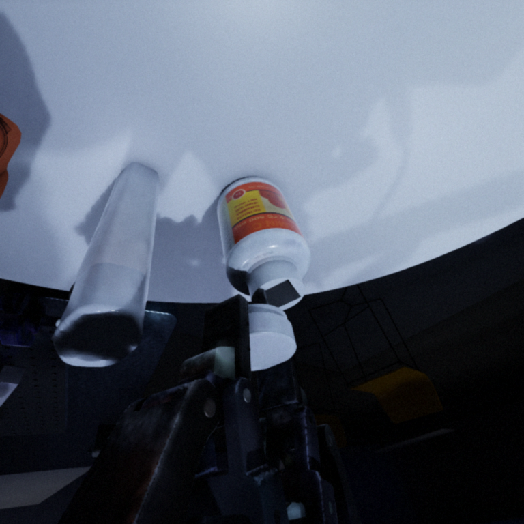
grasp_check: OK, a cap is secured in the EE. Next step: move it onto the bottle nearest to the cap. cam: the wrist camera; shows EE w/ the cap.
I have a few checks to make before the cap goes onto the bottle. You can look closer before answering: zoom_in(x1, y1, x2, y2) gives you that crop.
zoom_in(160, 190, 380, 410)
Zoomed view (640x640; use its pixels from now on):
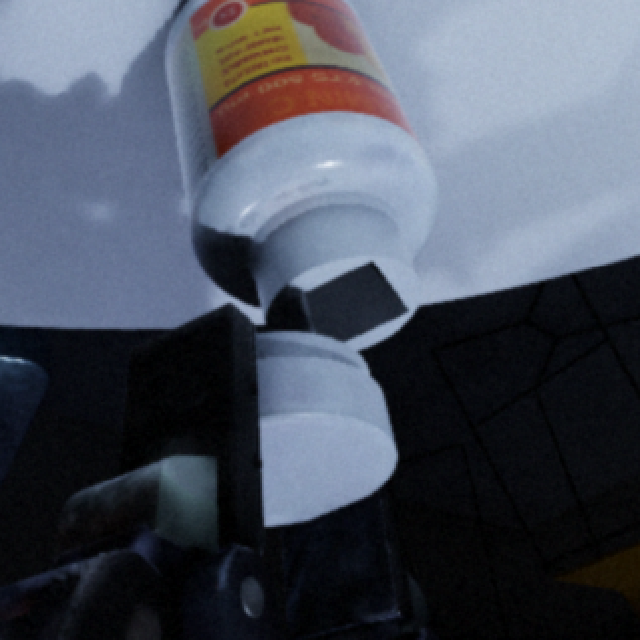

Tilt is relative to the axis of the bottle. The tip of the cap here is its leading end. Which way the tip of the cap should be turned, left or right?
It should be turned to the left.

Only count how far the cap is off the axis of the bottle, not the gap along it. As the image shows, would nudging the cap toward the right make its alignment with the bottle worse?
No

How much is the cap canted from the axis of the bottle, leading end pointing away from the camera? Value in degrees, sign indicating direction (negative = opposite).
2.0

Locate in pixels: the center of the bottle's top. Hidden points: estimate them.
[344, 309]

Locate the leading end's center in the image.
[270, 391]

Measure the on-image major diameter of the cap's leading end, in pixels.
201 px

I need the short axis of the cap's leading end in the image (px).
108 px

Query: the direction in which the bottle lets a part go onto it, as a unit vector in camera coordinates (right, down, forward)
[-0.20, -0.70, 0.68]

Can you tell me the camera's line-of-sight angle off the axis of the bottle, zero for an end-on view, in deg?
55.5°

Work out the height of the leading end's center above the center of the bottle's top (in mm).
15 mm

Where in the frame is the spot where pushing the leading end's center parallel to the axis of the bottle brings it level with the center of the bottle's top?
[257, 325]

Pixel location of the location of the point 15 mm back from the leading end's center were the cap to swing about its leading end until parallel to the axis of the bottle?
[287, 469]
